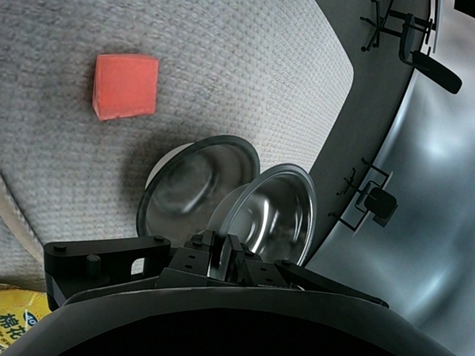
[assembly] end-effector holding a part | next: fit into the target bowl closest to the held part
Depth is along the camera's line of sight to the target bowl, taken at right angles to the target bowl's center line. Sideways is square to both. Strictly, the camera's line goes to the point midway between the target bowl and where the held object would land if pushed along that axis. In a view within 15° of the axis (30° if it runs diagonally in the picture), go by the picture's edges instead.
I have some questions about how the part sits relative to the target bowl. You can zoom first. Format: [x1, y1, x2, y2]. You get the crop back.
[110, 120, 310, 320]
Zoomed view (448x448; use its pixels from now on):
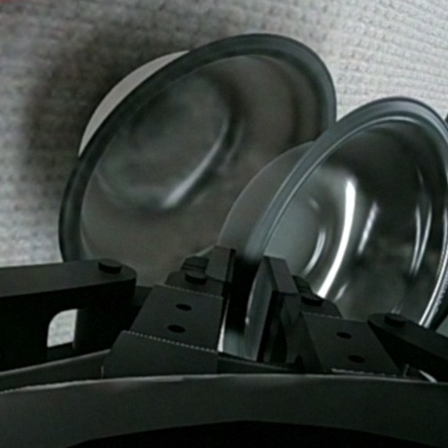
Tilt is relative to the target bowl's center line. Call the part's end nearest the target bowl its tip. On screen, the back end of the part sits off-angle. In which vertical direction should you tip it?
Down
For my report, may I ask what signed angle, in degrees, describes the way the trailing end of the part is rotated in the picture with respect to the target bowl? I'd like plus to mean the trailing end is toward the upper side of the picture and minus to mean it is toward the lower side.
+13°
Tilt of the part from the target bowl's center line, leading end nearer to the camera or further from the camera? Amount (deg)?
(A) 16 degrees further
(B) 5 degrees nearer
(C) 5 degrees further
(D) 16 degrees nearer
A
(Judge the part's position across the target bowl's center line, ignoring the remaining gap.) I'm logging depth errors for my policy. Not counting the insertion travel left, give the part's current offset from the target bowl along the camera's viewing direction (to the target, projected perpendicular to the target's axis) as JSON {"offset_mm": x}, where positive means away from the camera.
{"offset_mm": 25.0}
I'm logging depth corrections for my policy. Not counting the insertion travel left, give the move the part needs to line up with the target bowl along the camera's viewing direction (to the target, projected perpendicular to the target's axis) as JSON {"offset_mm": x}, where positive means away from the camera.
{"offset_mm": -25.0}
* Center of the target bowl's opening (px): (216, 190)
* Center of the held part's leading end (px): (288, 242)
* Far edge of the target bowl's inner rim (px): (267, 238)
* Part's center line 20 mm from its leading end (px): (323, 259)
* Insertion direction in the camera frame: [-0.65, -0.51, 0.56]
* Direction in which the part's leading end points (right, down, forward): [-0.68, -0.18, 0.71]
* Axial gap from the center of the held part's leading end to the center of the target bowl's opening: 26.4 mm
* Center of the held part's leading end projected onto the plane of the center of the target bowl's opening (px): (248, 204)
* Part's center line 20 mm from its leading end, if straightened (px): (321, 273)
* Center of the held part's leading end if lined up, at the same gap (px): (257, 231)
